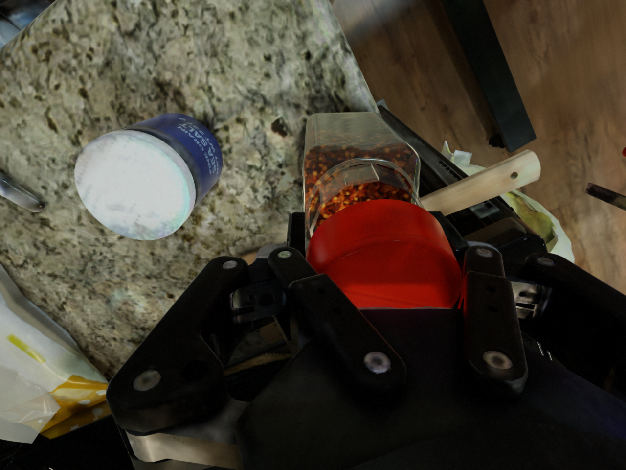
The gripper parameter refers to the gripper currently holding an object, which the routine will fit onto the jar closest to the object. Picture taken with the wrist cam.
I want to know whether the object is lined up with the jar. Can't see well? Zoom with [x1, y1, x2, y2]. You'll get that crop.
[200, 90, 450, 340]
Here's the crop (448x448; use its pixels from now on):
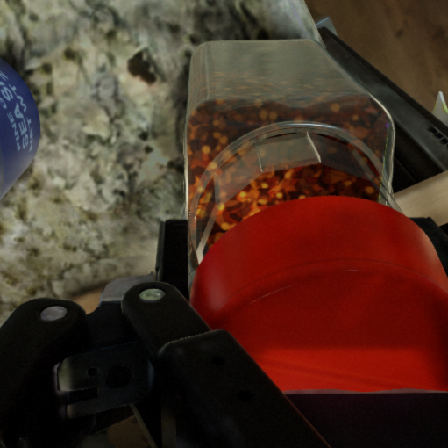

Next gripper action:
Swing the object's tail end 3.6 deg to the right and 11.3 deg nearer to the camera, pivoting on its leading end. Shift the object 5.6 mm nearer to the camera. Then slide it straight on.

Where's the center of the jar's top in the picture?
(302, 259)

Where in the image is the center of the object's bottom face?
(313, 297)

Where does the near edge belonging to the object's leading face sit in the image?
(282, 201)

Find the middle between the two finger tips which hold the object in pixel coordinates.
(290, 247)

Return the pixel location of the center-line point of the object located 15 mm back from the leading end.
(323, 347)

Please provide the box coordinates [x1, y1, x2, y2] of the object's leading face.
[191, 195, 439, 376]

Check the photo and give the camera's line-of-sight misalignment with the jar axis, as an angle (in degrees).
29.7

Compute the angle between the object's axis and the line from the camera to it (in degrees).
44.7

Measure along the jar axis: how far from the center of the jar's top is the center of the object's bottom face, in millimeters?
8.7 mm

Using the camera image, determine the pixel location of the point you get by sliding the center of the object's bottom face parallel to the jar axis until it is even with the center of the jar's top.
(307, 278)

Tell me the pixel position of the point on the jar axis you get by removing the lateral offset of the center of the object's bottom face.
(308, 277)
